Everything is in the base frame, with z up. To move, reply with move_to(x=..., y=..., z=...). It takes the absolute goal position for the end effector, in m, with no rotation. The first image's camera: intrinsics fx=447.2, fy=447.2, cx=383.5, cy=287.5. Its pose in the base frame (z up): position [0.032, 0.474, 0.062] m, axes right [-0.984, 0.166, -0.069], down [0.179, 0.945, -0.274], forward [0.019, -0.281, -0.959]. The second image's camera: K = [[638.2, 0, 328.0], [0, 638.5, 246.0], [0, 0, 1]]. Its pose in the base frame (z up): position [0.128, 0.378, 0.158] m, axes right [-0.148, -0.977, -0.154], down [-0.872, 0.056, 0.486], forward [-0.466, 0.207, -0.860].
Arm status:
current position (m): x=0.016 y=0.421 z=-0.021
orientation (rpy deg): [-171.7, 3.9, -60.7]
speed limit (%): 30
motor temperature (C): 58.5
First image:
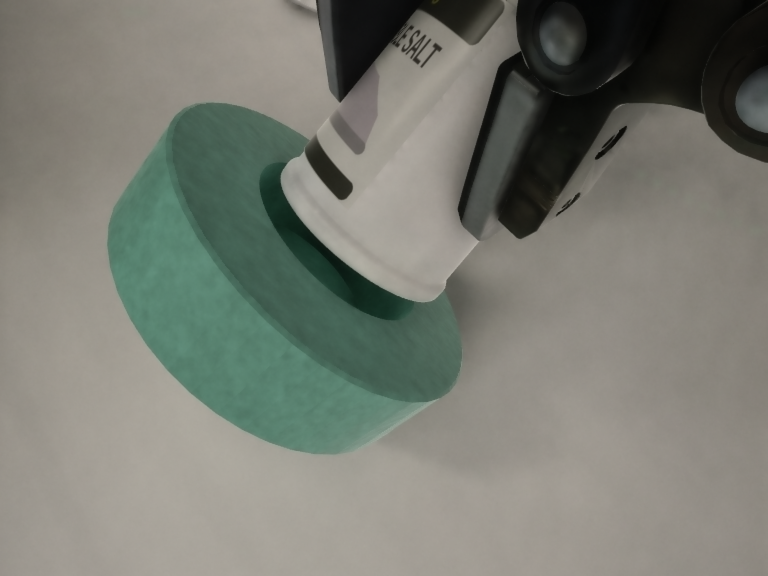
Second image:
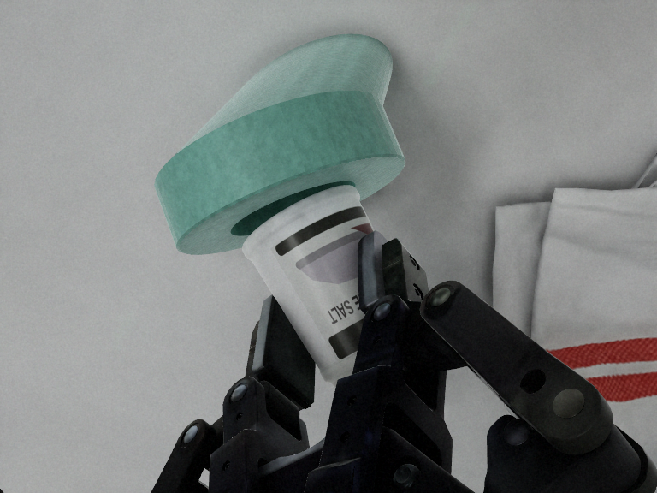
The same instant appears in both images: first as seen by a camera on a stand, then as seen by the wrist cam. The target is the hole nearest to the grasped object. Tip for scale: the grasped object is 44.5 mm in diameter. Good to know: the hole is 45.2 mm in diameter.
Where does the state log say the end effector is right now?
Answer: x=0.016 y=0.421 z=-0.021
